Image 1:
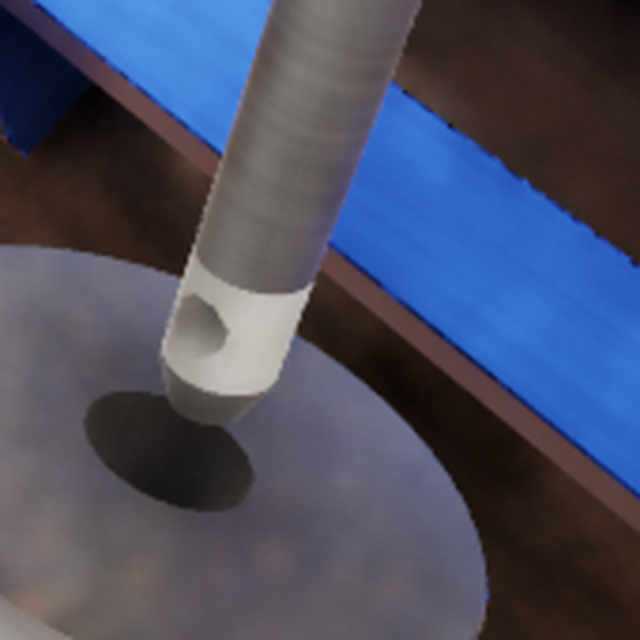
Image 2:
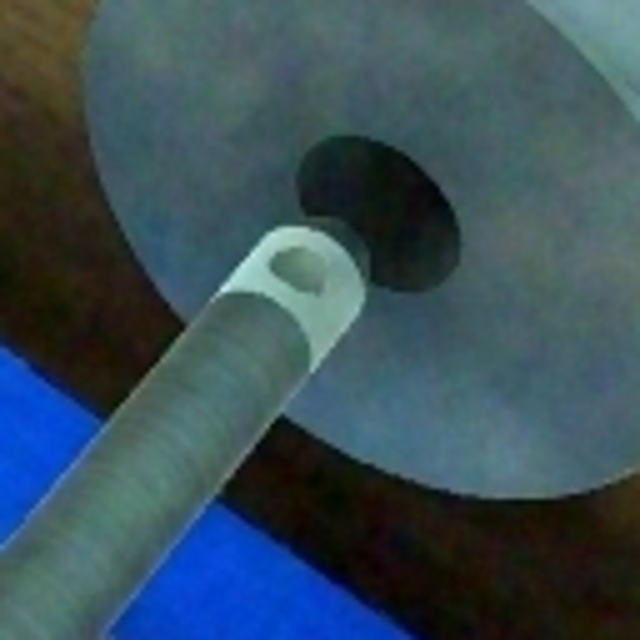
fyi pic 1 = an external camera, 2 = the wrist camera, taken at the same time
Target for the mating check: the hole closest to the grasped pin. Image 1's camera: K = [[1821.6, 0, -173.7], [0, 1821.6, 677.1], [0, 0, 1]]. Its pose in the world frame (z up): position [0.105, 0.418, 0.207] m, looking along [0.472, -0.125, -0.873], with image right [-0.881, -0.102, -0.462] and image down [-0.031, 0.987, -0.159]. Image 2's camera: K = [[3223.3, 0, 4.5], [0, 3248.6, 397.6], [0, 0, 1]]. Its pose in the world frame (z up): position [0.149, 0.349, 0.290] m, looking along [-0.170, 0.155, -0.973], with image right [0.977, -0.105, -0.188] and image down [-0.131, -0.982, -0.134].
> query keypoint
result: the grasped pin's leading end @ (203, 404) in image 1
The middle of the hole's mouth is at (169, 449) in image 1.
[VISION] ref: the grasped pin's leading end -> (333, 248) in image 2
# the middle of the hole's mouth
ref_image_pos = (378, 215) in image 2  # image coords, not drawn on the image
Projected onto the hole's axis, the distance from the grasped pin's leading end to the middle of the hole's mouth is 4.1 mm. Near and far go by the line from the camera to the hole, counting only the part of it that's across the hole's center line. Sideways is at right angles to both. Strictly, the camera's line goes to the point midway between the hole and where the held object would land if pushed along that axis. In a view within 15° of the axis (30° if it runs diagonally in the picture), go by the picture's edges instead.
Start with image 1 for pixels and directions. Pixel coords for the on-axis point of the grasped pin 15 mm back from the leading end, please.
(279, 188)
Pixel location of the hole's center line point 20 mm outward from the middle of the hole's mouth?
(320, 170)
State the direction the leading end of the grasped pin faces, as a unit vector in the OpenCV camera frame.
[-0.12, 0.67, 0.73]
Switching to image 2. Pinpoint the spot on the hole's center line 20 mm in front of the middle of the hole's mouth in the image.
(195, 418)
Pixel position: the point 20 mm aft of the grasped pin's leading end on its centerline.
(179, 436)
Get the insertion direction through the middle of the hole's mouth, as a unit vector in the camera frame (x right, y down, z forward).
[0.58, -0.60, 0.55]
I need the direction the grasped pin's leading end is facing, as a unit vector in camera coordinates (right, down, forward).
[0.49, -0.54, 0.68]
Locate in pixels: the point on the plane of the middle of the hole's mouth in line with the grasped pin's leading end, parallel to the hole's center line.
(369, 208)
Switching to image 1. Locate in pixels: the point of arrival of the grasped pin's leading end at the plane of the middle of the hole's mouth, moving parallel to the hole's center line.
(175, 456)
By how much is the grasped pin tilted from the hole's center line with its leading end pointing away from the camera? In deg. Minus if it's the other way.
6
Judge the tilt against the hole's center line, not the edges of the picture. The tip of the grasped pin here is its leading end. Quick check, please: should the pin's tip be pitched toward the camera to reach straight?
Yes
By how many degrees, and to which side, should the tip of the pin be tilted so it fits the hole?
8° to the left
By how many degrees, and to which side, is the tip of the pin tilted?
8° to the right
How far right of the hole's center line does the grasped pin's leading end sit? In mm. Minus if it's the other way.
0.5
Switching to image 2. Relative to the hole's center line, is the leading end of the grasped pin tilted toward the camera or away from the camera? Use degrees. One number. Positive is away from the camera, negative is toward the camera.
9
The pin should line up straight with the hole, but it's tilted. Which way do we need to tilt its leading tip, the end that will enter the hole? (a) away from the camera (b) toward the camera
b
